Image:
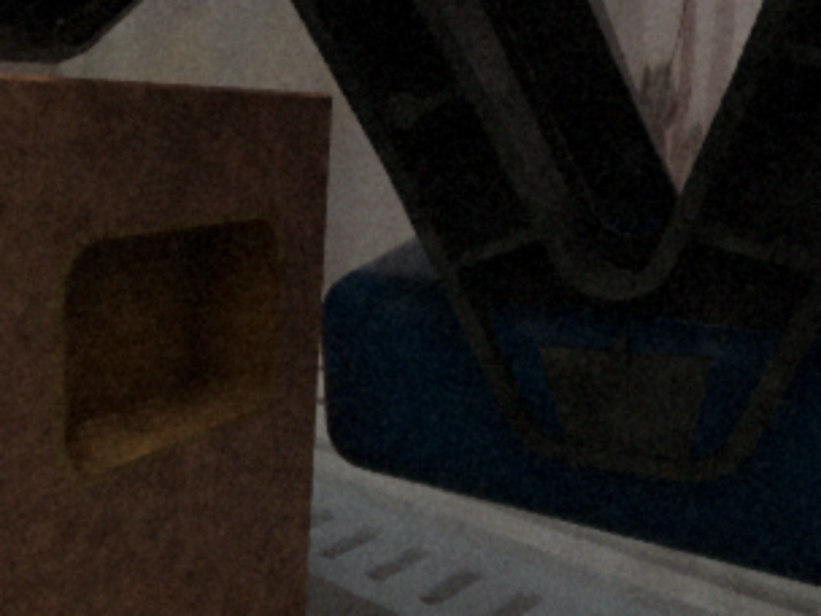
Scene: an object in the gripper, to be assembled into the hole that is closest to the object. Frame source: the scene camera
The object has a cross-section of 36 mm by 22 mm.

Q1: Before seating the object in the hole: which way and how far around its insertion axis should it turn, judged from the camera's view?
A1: clockwise 9°
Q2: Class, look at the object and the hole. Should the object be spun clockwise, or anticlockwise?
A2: clockwise
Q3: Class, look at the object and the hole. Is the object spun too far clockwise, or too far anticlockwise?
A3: anticlockwise
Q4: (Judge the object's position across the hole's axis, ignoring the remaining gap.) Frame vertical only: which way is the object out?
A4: Toward the top
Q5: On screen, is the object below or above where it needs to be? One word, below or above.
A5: above
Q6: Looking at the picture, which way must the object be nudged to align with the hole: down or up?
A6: Down
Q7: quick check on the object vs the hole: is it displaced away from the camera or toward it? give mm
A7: away from the camera, 17.3 mm
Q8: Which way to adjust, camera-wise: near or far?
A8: Near.
